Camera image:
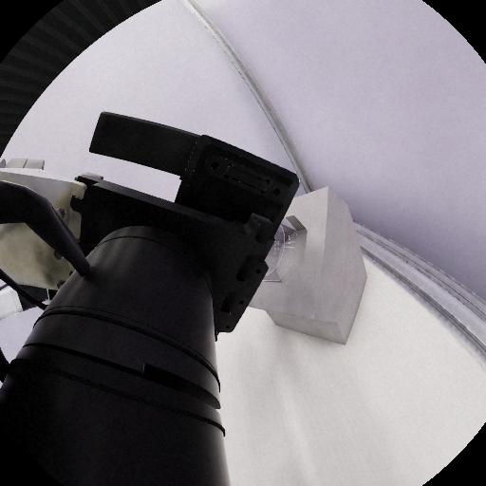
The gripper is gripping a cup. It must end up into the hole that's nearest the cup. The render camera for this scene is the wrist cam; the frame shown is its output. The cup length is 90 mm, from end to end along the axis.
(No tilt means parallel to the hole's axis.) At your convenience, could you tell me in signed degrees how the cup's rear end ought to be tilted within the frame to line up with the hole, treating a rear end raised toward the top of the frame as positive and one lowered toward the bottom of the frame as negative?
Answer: +9°

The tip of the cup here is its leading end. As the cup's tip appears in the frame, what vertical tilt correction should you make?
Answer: Tip tilted down

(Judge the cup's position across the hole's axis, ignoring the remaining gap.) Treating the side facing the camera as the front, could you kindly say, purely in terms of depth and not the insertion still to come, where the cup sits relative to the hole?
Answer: In front of it

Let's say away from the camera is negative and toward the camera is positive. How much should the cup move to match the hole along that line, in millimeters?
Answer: -9.4 mm

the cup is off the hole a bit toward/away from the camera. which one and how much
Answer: toward, 9.4 mm

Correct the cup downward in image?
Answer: No

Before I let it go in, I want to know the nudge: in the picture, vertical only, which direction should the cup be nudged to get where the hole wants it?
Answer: Up

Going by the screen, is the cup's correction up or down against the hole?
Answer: The correction is up on the screen.
